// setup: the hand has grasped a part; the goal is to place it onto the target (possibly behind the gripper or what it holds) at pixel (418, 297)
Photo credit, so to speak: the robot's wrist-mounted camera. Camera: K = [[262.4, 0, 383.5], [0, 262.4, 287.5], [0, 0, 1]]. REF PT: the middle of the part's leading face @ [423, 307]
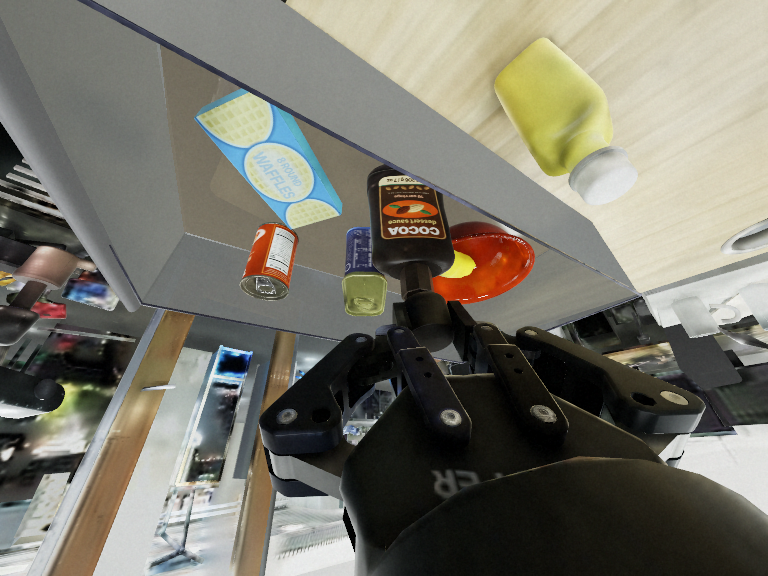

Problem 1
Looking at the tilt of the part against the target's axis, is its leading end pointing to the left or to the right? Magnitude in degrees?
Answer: left, 3.1°
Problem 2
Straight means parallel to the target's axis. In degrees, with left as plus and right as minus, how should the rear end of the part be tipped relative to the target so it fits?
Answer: +3.1°
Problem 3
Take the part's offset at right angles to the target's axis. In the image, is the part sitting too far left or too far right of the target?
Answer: Right
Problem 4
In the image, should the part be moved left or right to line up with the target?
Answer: Left
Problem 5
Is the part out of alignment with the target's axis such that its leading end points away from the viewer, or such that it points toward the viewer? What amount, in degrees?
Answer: away, 14.1°
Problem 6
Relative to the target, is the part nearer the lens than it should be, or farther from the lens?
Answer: Nearer
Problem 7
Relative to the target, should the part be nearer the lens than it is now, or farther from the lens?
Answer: Farther
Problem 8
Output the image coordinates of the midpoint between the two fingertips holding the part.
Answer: [424, 315]
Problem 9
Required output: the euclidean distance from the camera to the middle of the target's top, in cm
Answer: 20.1 cm
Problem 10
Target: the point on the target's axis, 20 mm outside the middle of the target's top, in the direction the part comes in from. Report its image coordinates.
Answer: [421, 321]
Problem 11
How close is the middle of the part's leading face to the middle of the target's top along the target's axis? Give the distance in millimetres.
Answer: 18 mm
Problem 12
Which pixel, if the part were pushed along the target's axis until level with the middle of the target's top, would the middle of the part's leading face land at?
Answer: [420, 285]
